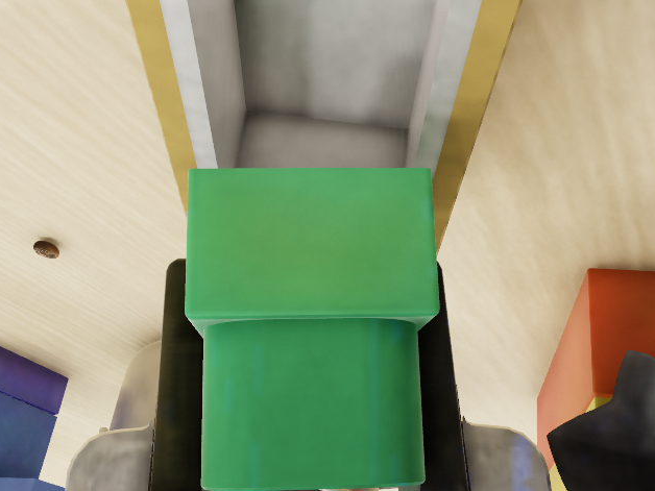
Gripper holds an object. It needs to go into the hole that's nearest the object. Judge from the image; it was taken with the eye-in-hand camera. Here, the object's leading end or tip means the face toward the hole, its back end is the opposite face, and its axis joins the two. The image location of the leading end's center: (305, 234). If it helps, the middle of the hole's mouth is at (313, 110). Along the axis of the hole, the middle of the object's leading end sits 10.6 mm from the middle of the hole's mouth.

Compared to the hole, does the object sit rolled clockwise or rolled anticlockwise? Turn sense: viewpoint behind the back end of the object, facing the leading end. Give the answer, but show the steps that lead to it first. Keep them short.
Across its leading end, its midline runs from (211, 235) to (397, 234)
Matched to the hole, that would run from (211, 236) to (398, 233)
So it's rolled about 2° clockwise
Answer: Clockwise
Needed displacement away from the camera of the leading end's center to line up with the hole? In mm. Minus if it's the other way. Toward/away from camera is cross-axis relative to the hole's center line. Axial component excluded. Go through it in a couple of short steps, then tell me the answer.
Leading end at (305, 234), hole at (313, 110)
Gap along the axis ≈ 10.6 mm
Pushed straight in, it lands at (313, 181)
Its miss has a component of 69.6 px further from the camera
Scale that way ≈ 3.58 px/mm
Offset = 69.6 / 3.58 = 19.4 mm
Answer: -19.4
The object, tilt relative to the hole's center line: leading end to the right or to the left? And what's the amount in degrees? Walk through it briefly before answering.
Leading end at (305, 234)
30 mm back along its center line: (308, 419)
If it were straight, that would be at (278, 410)
The difference has a component of 32.2 px to the right
At about 6.56 px/mm, that's 32.2 / 6.56 = 4.9 mm
Its back end leans asin(4.9 / 30) = 9° that way, so its leading end points to the left
Answer: Left, 9°
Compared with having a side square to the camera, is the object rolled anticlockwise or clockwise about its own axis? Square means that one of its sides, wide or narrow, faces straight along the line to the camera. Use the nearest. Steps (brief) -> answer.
Across its leading end, its midline runs from (211, 235) to (397, 234)
Square to the camera, that would run from (211, 236) to (398, 233)
So it's rolled about 2° clockwise
Answer: Clockwise
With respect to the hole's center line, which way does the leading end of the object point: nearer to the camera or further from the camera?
Nearer
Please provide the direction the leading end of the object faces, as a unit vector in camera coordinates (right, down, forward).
[-0.02, -0.97, 0.25]
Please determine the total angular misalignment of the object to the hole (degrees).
16°
